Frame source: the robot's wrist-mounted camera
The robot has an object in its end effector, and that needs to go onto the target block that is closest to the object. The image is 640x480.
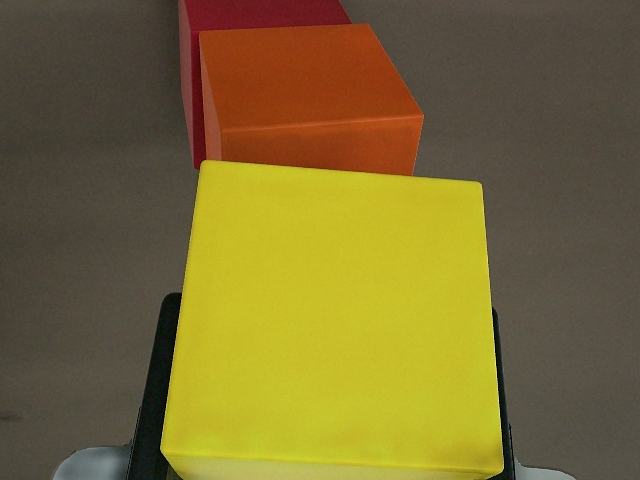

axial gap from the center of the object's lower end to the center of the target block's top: 31.8 mm

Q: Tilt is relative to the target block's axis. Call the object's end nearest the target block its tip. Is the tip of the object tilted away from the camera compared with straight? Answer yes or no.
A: no

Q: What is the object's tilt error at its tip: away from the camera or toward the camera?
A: The tip is off by 15° toward the camera.
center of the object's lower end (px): [330, 233]
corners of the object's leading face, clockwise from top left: [200, 156], [483, 179], [422, 288], [215, 273]
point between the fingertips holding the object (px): [329, 306]

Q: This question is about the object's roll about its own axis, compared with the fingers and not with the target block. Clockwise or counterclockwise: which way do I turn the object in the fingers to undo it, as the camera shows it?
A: counterclockwise

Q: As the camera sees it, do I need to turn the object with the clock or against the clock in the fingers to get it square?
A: against
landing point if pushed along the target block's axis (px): [298, 142]

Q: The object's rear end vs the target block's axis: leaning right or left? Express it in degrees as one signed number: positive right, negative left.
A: -19
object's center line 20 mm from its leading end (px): [326, 326]
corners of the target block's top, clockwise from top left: [219, 129], [427, 114], [397, 260], [226, 281]

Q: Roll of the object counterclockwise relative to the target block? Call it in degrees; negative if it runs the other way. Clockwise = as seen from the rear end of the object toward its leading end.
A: 1
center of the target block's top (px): [319, 203]
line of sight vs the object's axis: 62 deg
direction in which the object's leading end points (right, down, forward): [0.04, -0.89, 0.45]

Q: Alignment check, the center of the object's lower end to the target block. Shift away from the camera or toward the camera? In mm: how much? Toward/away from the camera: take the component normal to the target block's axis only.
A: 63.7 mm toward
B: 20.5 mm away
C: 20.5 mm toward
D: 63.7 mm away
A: B

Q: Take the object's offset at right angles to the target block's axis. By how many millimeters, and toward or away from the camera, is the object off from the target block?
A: 20.5 mm toward the camera.

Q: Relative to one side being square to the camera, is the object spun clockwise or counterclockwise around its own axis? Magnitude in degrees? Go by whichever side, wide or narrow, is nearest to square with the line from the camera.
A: 5 deg clockwise
